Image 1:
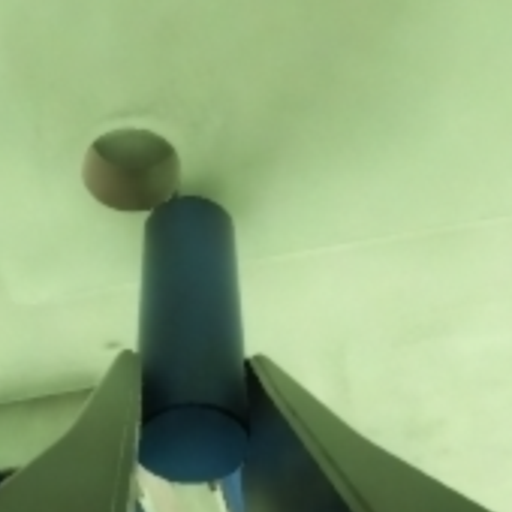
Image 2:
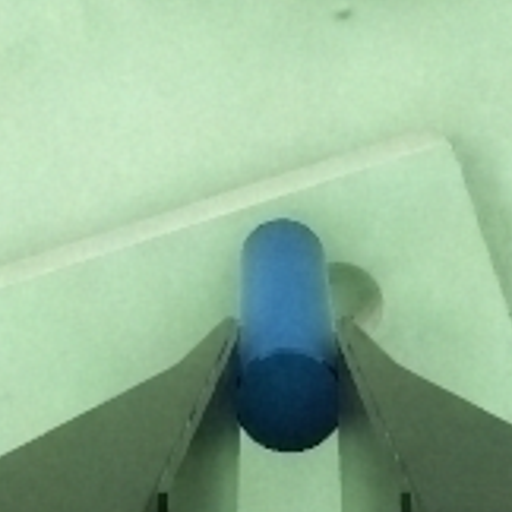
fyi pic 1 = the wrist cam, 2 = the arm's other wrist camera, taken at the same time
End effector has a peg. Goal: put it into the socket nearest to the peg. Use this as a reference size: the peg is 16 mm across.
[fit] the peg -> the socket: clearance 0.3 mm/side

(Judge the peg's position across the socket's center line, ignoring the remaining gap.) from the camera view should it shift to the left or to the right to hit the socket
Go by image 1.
to the left
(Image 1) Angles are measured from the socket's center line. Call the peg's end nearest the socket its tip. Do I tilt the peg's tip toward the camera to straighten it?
Yes.
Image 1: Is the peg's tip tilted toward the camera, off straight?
No.
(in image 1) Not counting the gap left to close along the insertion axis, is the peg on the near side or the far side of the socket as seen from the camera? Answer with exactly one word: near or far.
far
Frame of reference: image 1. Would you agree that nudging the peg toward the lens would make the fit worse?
No
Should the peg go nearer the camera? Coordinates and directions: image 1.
Yes
